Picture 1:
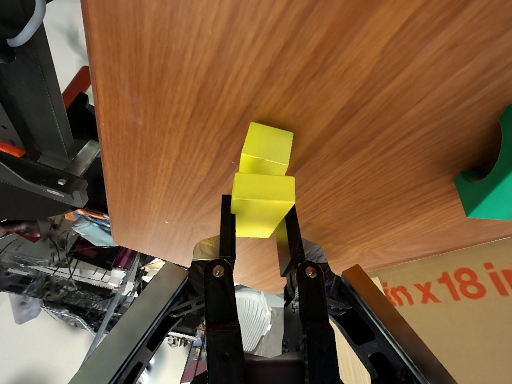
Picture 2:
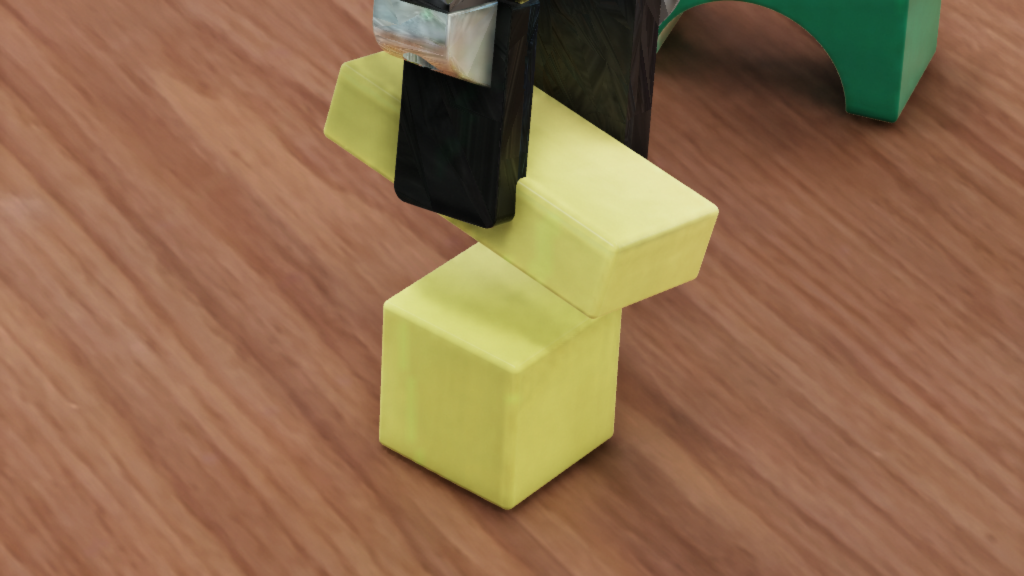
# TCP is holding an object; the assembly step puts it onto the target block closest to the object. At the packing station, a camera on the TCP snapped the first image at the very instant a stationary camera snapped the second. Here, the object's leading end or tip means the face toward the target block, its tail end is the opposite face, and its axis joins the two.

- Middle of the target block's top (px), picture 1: (260,175)
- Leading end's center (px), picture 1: (255,199)
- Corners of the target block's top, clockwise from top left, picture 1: (240,153), (289,166), (277,193), (236,183)
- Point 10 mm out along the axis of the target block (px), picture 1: (257,188)
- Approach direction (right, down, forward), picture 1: [0.19, -0.80, 0.56]
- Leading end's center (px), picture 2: (507,208)
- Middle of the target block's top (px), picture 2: (503,297)
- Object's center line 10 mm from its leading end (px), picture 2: (524,156)
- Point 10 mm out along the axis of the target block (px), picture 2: (505,248)
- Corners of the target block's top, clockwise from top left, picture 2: (379,299), (492,227), (627,296), (515,371)
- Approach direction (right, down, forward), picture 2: [-0.04, 0.81, 0.58]
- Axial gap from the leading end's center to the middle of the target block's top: 17.9 mm
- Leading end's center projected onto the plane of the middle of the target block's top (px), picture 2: (503,297)
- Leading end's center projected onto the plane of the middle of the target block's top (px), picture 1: (261,175)
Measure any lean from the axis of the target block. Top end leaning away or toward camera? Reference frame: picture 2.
away
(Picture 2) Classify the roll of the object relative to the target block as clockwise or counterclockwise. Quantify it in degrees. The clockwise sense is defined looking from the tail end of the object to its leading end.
Clockwise, 1°
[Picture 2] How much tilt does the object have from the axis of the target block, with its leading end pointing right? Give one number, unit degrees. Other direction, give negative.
-14
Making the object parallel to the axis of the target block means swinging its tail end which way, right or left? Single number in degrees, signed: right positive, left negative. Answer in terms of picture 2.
-14
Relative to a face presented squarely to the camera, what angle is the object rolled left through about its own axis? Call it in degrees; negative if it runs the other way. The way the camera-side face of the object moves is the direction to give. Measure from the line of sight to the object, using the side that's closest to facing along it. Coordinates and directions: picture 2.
31
